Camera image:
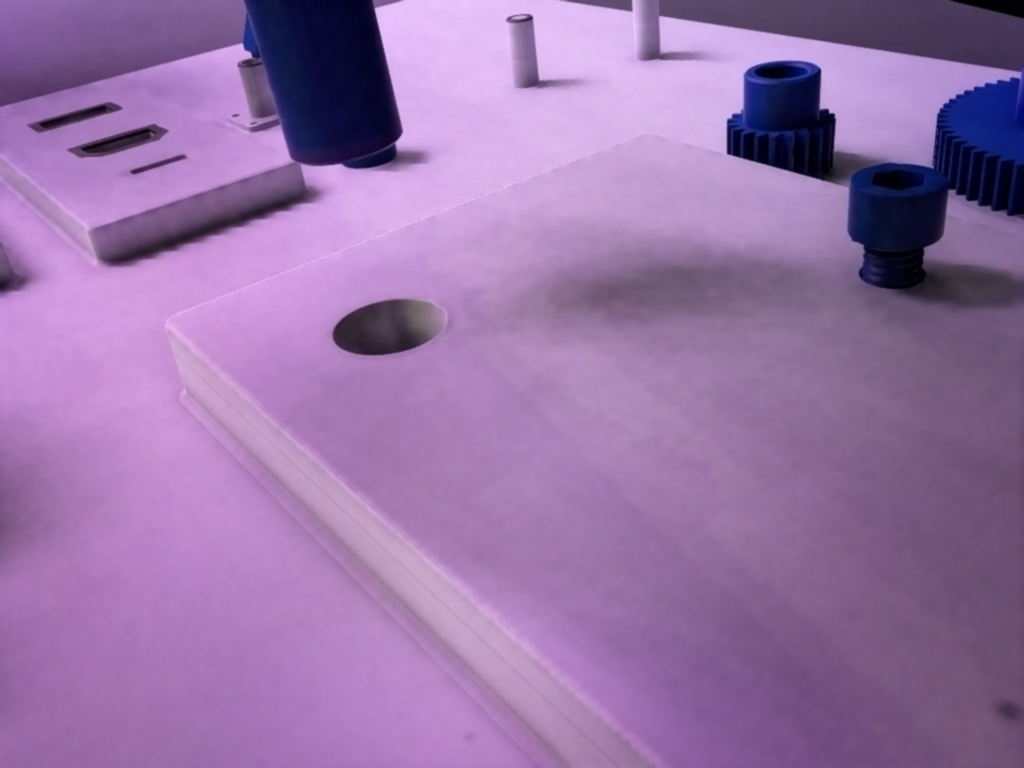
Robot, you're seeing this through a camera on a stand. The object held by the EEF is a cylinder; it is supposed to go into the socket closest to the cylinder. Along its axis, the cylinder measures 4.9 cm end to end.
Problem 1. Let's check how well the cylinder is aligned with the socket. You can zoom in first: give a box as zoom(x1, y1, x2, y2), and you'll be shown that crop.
zoom(120, 0, 640, 520)
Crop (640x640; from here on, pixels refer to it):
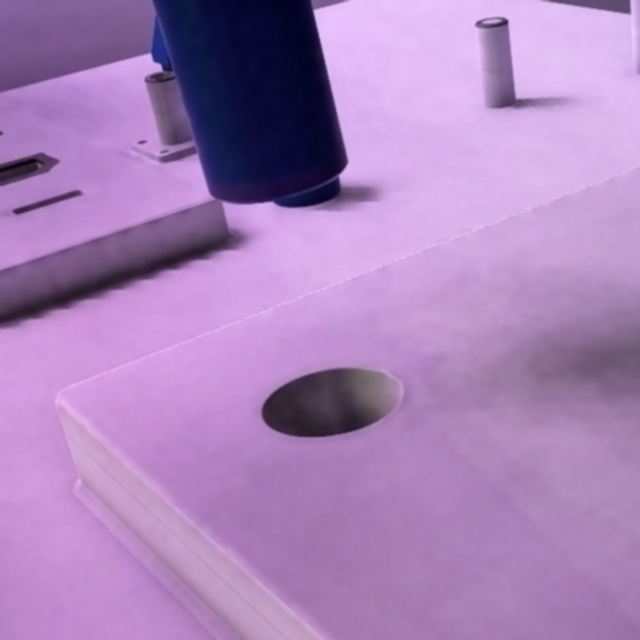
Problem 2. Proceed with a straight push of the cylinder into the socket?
No. Tilt the cylinder's rear end 3.1° to the right, pivoting on its bottom. Shift the cylinder 0.9 mm to the right and 3.7 mm nearer to the camera. Then guide it straight in.
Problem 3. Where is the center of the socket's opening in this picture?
[332, 400]
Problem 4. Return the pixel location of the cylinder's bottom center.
[279, 179]
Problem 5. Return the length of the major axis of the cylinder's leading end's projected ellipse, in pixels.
143 px
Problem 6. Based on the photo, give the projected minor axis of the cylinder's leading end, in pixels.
42 px
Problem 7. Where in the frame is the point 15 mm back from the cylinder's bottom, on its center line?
[244, 42]
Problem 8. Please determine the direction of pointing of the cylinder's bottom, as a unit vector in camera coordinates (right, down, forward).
[0.17, 0.84, 0.52]
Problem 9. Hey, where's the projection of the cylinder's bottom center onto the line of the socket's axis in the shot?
[290, 188]
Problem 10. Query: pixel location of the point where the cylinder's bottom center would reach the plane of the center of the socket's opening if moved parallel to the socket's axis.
[322, 387]
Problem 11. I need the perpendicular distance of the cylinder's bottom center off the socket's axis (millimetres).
3.8 mm
